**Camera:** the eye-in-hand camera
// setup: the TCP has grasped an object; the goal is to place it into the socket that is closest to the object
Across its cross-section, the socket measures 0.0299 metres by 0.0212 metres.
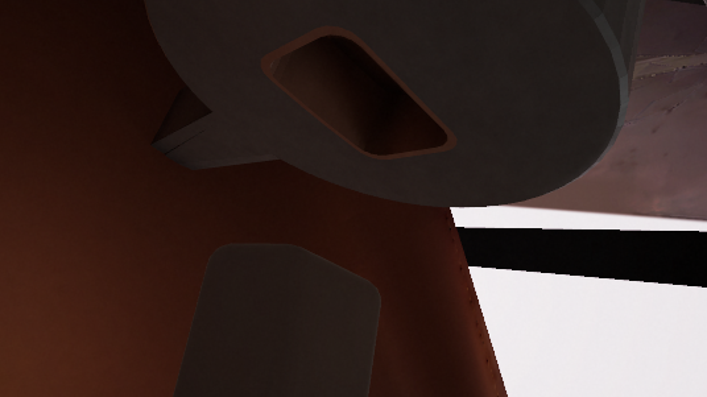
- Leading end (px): (303, 262)
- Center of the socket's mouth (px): (358, 105)
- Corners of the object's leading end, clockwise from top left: (211, 238), (296, 238), (384, 283), (308, 278)
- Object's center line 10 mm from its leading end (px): (291, 322)
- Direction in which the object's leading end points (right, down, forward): [0.18, -0.94, 0.30]
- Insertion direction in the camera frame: [0.34, -0.89, 0.30]
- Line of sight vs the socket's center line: 59 deg
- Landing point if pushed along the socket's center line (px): (356, 123)
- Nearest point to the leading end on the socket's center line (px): (301, 253)
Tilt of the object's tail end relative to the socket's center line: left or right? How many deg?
10 deg right
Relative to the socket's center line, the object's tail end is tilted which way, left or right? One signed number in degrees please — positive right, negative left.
10
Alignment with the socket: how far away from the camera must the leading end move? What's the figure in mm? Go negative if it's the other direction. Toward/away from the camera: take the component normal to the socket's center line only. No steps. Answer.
-6.1
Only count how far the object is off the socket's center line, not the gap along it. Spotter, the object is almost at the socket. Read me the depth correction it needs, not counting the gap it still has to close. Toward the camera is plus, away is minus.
+6.1 mm
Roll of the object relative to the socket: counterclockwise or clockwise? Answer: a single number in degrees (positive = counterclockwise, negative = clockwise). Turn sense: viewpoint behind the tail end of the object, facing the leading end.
-13
